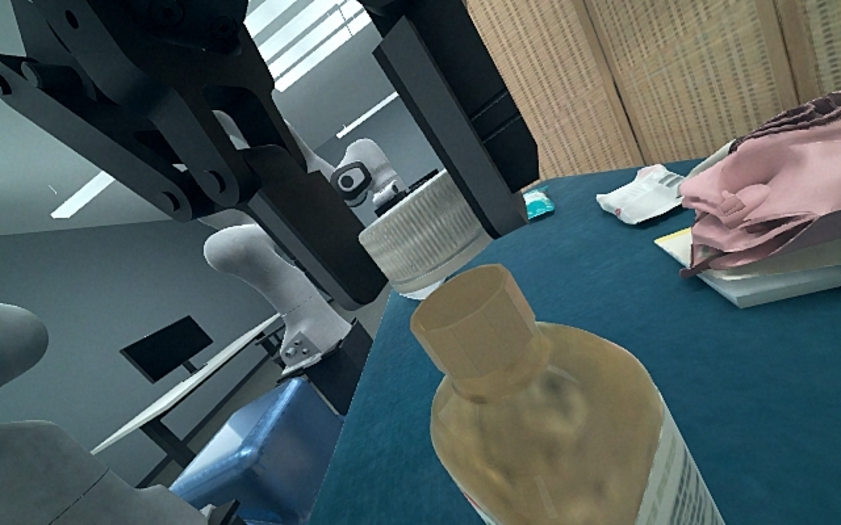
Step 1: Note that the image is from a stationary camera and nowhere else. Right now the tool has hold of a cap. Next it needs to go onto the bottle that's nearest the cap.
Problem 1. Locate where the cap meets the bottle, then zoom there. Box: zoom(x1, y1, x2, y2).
zoom(390, 120, 600, 330)
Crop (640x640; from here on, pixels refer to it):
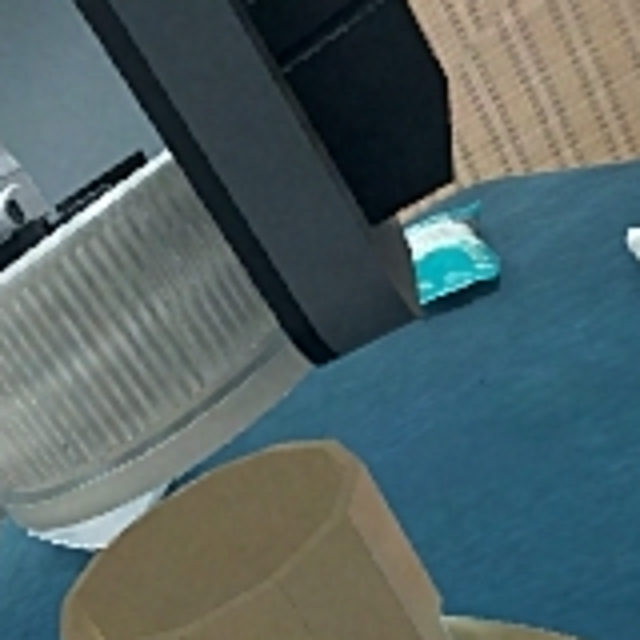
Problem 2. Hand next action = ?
Swing the cap's tail end 3 deg right and 3 deg away from the camera, pivoting on its leading end. Shift the cap 5 mm left and 4 mm toward the camera. Then slide it straight on.
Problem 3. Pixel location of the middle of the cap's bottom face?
x=172, y=399
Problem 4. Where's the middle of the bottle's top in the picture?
x=200, y=536
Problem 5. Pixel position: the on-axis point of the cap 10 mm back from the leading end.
x=112, y=314
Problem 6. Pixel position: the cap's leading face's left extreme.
x=13, y=512
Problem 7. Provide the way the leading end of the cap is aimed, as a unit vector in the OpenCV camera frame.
[0.58, 0.77, 0.25]
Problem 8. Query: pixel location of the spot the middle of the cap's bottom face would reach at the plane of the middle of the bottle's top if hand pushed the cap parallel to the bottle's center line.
x=234, y=499
